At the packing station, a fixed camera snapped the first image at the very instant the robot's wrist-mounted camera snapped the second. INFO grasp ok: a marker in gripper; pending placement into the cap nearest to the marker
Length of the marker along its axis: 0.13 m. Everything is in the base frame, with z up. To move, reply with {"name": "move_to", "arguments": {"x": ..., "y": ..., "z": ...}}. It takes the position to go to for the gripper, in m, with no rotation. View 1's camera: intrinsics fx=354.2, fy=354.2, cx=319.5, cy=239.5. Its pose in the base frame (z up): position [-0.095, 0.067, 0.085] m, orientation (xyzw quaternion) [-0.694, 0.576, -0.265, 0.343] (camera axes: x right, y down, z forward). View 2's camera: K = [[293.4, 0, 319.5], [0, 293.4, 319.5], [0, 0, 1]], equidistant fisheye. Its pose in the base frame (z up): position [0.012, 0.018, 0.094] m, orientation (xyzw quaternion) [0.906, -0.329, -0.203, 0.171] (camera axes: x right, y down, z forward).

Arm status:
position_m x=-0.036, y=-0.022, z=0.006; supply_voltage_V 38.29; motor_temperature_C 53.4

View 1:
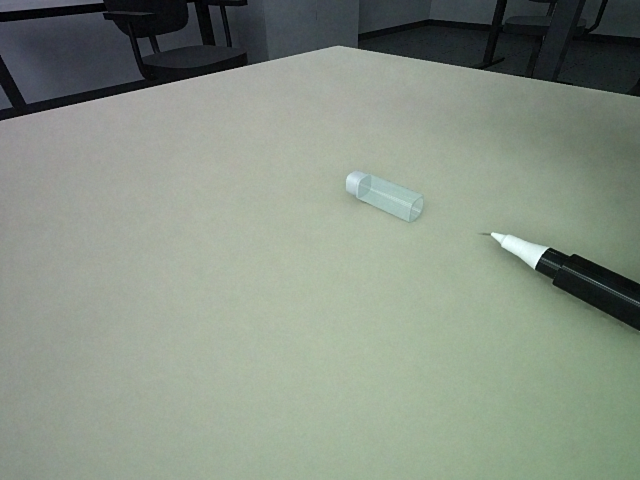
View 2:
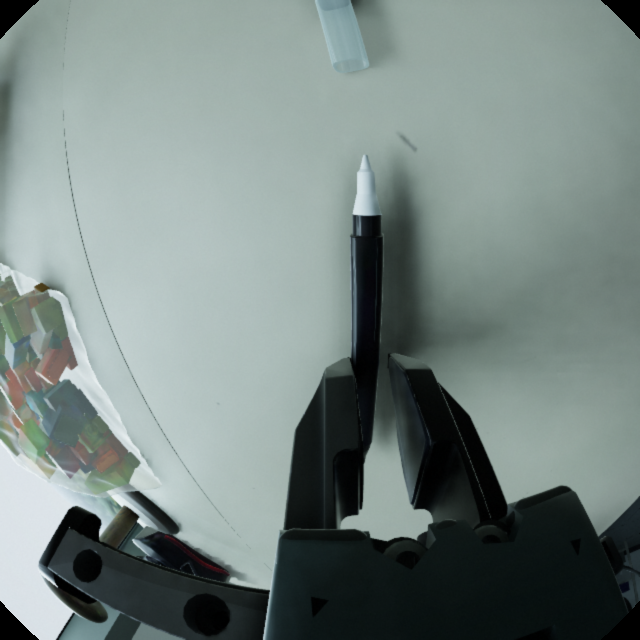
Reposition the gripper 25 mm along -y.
{"name": "move_to", "arguments": {"x": -0.036, "y": -0.047, "z": 0.006}}
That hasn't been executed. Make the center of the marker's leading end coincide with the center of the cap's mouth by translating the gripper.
{"name": "move_to", "arguments": {"x": -0.019, "y": 0.002, "z": 0.003}}
